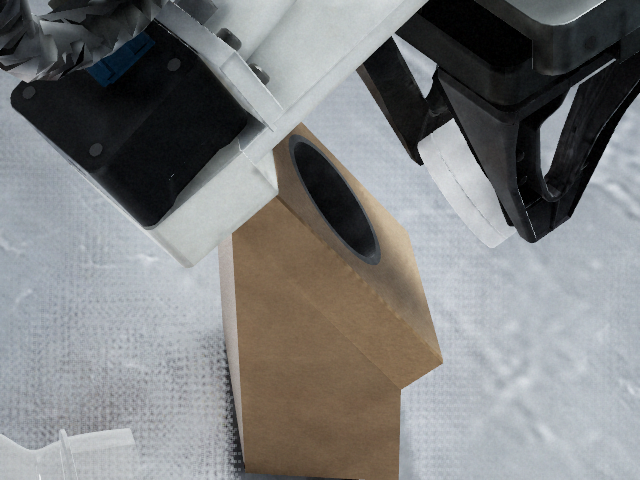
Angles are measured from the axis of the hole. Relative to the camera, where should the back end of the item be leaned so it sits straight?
Toward the camera

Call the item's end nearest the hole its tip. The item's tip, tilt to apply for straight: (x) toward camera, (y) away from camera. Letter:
y

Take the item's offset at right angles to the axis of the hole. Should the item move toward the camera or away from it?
away

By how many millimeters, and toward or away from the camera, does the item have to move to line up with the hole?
7.5 mm away from the camera.

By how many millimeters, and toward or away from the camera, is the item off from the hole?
7.5 mm toward the camera.

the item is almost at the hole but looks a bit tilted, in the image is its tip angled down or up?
its tip is angled down.

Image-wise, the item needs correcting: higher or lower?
Higher

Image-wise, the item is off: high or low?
Low

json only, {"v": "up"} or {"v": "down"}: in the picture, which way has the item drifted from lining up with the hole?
{"v": "down"}
